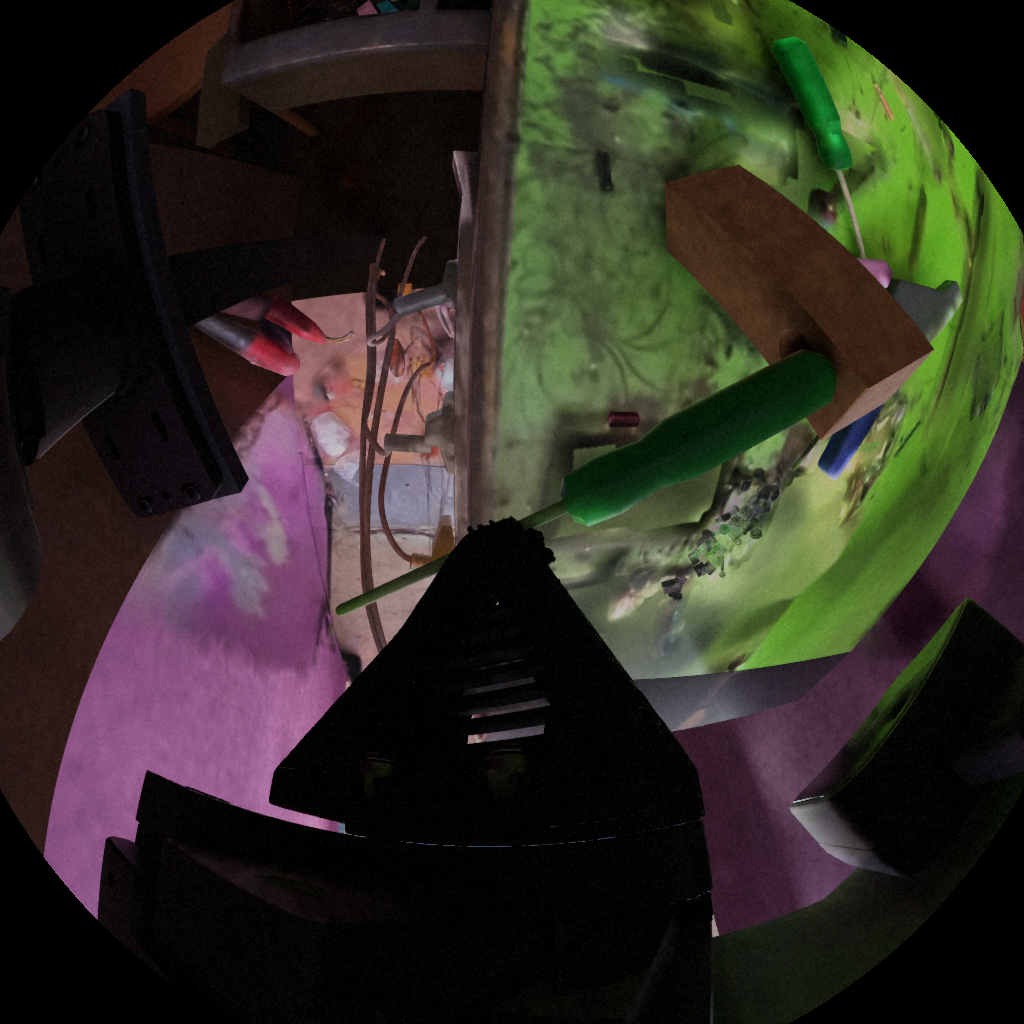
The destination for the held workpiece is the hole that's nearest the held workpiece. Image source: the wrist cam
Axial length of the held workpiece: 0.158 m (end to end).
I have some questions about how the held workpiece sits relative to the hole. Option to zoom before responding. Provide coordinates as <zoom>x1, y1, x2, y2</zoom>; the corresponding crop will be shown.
<zoom>620, 180, 950, 510</zoom>
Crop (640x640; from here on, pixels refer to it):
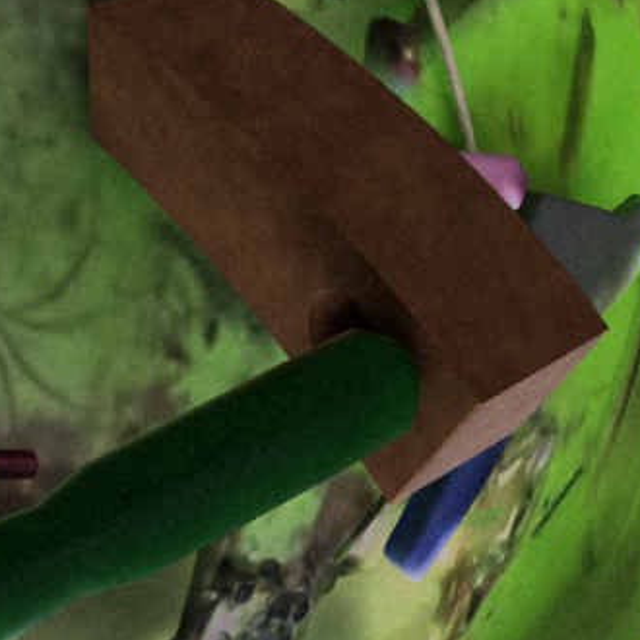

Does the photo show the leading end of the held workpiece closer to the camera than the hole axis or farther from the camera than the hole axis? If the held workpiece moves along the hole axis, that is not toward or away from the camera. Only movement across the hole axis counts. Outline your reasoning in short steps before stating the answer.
Leading end at (398, 371), hole at (344, 344)
Gap along the axis ≈ 0.5 mm
Pushed straight in, it lands at (400, 370)
Its miss has a component of 38.9 px closer to the camera
Scale that way ≈ 3.61 px/mm
Offset = 38.9 / 3.61 = 10.8 mm
Answer: closer

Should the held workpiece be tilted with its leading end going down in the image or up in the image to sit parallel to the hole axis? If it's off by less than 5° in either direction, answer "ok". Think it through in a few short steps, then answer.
Leading end at (398, 371)
50 mm back along its center line: (124, 513)
If it were straight, that would be at (124, 508)
The difference has a component of 5.4 px down in the image
At about 7.84 px/mm, that's 5.4 / 7.84 = 0.7 mm
Its tail end leans asin(0.7 / 50) = 1° that way, so its leading end points up in the image
Answer: ok

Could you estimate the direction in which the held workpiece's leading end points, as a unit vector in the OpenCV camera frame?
[0.87, -0.44, -0.20]
